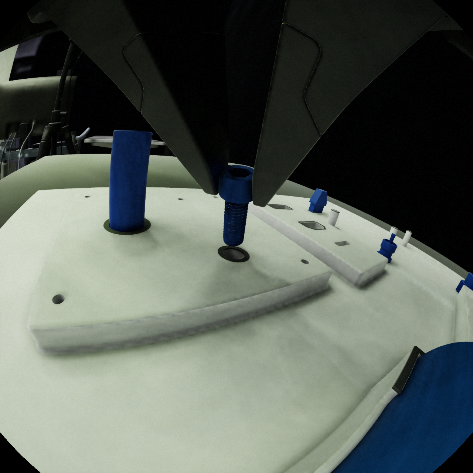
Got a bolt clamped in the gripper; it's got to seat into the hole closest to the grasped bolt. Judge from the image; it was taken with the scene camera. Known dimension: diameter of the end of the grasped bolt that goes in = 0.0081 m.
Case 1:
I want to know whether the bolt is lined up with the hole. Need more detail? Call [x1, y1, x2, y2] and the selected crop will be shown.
[150, 140, 290, 280]
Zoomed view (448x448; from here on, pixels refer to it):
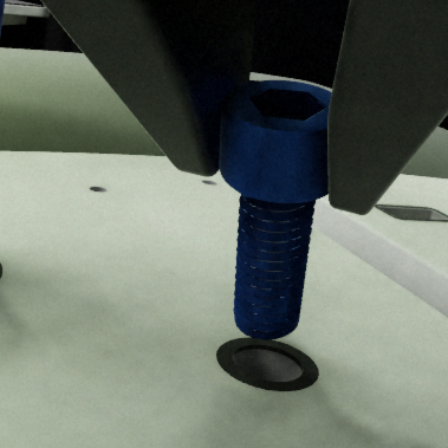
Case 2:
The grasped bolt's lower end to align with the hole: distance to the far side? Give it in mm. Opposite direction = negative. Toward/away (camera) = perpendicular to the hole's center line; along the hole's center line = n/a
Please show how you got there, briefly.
Lower end at (266, 317), hole at (267, 362)
Gap along the axis ≈ 4.8 mm
Pushed straight in, it lands at (258, 351)
Its miss has a component of 9.1 px to the far side
Scale that way ≈ 3.79 px/mm
Offset = 9.1 / 3.79 = 2.4 mm
Final answer: -2.4
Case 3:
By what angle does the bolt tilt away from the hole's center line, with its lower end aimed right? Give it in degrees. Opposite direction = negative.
5
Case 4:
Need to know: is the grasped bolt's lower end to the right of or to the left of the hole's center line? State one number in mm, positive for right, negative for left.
-1.4
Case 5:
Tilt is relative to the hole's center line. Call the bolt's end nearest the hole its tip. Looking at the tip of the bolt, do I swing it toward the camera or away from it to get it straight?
Toward
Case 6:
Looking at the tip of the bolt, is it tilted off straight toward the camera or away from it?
Away
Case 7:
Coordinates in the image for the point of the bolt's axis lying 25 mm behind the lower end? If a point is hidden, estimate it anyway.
(283, 132)
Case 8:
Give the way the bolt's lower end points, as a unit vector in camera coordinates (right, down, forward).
[-0.08, 0.75, 0.66]
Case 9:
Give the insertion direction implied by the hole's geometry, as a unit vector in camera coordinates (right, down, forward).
[-0.20, 0.89, 0.40]
